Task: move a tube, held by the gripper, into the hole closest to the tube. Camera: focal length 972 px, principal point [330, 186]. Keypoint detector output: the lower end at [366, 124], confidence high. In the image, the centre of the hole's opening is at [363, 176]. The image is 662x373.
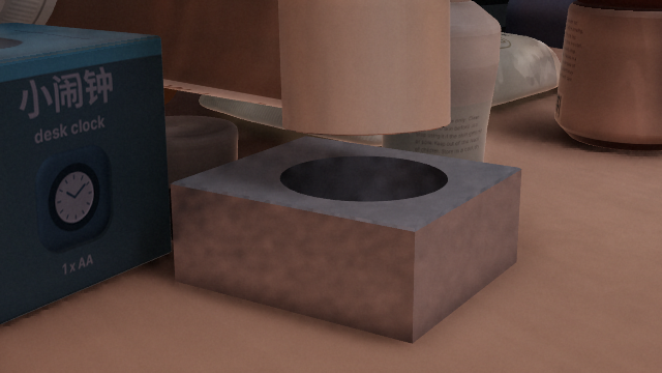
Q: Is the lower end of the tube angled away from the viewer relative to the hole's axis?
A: No

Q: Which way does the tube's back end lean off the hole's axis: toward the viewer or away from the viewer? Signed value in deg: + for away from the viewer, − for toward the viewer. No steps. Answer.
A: 5
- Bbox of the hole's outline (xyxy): [280, 156, 447, 201]
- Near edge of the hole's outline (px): [363, 201]
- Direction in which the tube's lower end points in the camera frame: [0.03, 0.98, 0.19]
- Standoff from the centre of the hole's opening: 14.9 mm
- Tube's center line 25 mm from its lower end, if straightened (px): [367, 30]
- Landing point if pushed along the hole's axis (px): [365, 177]
